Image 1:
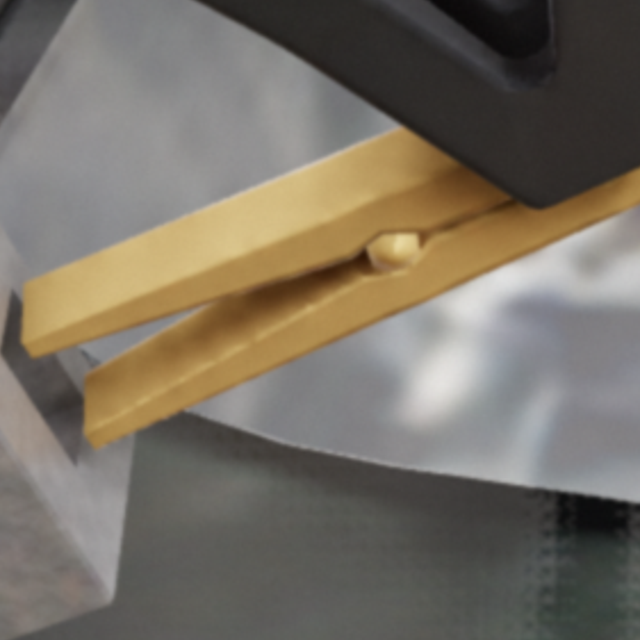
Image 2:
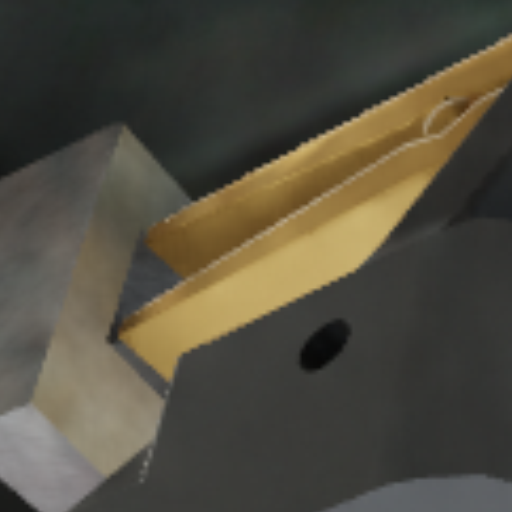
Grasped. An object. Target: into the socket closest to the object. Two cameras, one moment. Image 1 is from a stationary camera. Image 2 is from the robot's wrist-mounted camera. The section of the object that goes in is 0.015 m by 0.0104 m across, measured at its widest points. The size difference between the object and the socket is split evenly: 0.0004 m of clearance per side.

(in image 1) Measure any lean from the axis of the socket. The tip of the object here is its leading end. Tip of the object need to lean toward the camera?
No

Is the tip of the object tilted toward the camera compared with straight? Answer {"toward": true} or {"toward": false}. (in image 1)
{"toward": true}

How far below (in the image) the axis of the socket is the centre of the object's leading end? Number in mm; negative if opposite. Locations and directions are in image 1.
-0.6

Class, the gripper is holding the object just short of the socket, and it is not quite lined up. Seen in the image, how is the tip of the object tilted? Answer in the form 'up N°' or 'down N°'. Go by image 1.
down 2.8°

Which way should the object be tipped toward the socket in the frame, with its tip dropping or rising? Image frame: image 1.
rising

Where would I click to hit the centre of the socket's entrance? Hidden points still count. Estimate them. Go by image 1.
(44, 378)

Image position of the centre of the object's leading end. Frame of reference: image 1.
(59, 366)

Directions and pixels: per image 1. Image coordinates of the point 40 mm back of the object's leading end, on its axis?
(416, 211)

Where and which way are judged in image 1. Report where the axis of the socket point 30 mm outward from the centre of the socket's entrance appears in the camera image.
(311, 278)

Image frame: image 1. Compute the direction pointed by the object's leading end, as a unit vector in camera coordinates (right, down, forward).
[-0.91, 0.38, 0.19]

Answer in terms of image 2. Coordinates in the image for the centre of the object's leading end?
(170, 313)

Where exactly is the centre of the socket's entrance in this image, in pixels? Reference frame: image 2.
(159, 321)

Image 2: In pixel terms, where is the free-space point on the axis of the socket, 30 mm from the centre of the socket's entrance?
(419, 211)

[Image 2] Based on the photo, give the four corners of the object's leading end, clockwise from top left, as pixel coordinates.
(149, 227), (219, 292), (193, 402), (118, 336)

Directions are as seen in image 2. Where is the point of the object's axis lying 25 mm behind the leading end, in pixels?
(372, 209)

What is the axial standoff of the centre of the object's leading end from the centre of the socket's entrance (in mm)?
1.8 mm

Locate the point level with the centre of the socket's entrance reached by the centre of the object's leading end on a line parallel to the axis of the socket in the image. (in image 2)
(155, 320)

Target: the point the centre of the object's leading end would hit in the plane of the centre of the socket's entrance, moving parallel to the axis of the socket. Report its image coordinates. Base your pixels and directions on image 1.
(43, 372)
